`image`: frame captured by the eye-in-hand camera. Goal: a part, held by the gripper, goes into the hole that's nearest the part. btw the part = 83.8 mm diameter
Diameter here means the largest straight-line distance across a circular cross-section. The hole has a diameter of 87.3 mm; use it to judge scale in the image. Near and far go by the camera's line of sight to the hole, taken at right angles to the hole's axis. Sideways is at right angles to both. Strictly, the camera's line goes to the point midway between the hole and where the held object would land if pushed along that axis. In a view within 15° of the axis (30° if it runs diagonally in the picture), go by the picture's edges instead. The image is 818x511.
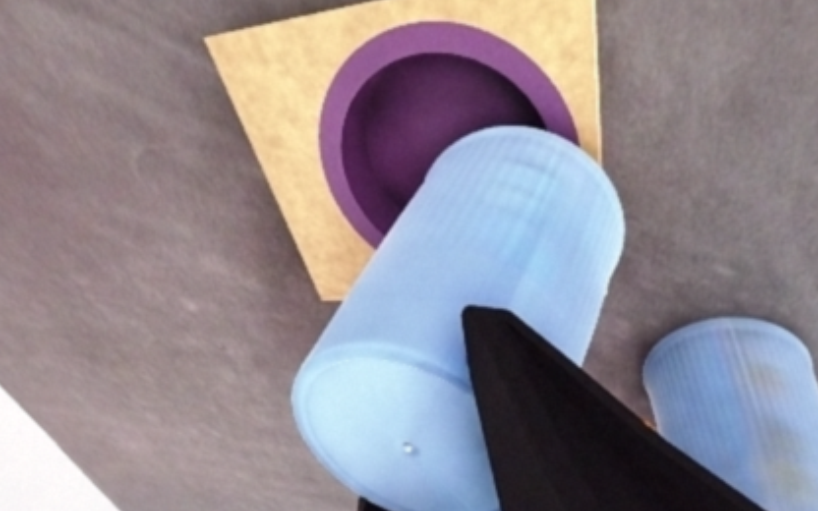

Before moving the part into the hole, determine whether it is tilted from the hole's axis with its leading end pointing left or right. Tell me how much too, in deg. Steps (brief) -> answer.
Leading end at [515, 230]
50 mm back along its center line: [482, 299]
If it were straight, that would be at [493, 306]
The difference has a component of 13.3 px left
At about 3.16 px/mm, that's 13.3 / 3.16 = 4.2 mm
Its tail end leans asin(4.2 / 50) = 5° that way, so its leading end points right
Answer: Right, 5°

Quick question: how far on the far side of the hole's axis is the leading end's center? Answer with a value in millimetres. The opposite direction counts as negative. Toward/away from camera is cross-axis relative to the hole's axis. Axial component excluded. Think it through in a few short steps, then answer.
Leading end at [515, 230], hole at [444, 172]
Gap along the axis ≈ 4.0 mm
Pushed straight in, it lands at [517, 225]
Its miss has a component of 15.9 px away from the camera
Scale that way ≈ 2.21 px/mm
Offset = 15.9 / 2.21 = 7.2 mm
Answer: +7.2

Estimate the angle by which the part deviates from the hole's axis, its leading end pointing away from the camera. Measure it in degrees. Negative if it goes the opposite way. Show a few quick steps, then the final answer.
Leading end at [515, 230]
50 mm back along its center line: [482, 299]
If it were straight, that would be at [493, 306]
The difference has a component of 0.5 px toward the camera
At about 2.48 px/mm, that's 0.5 / 2.48 = 0.2 mm
Its tail end leans asin(0.2 / 50) = 0° that way
Answer: 0
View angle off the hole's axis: 27°
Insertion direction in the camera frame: [0.20, -0.55, 0.81]
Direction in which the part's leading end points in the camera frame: [0.27, -0.51, 0.82]
